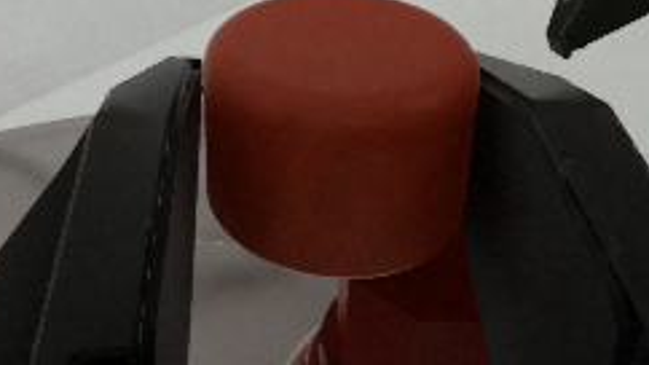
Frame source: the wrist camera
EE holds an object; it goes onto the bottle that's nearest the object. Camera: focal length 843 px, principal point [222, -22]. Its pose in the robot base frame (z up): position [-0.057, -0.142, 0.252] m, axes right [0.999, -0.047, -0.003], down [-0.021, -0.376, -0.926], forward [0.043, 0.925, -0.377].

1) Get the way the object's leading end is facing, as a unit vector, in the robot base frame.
[0.01, 0.02, -1.00]

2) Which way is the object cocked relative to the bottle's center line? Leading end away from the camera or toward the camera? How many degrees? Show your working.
Leading end at [333, 188]
20 mm back along its center line: [339, 41]
If it were straight, that would be at [341, 39]
The difference has a component of 2.0 px toward the camera
At about 4.02 px/mm, that's 2.0 / 4.02 = 0.5 mm
Its rear end leans asin(0.5 / 20) = 1° that way, so its leading end points away from the camera
So: Away, 1°

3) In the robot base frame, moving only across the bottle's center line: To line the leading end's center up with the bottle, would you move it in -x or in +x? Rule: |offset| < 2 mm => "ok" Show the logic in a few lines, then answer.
Move right ≈ 13.4 mm, along [0.96, -0.28, 0.00]
Move away from the camera ≈ 2.9 mm, along [0.28, 0.96, 0.00]
x: 13.4 × 0.96 + 2.9 × 0.28 = 13.7 mm
So: +x

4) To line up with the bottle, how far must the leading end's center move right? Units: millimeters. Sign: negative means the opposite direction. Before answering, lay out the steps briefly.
Leading end at [333, 188], bottle at [440, 249]
Gap along the axis ≈ 8.9 mm
Pushed straight on, it lands at [329, 248]
Its miss has a component of 110.5 px left
Scale that way ≈ 8.27 px/mm
Offset = 110.5 / 8.27 = 13.4 mm
So: 13.4
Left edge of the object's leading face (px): [210, 172]
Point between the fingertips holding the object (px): [328, 69]
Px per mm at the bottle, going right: 8.4
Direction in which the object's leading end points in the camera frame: [0.02, 0.92, 0.40]
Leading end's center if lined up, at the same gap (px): [447, 189]
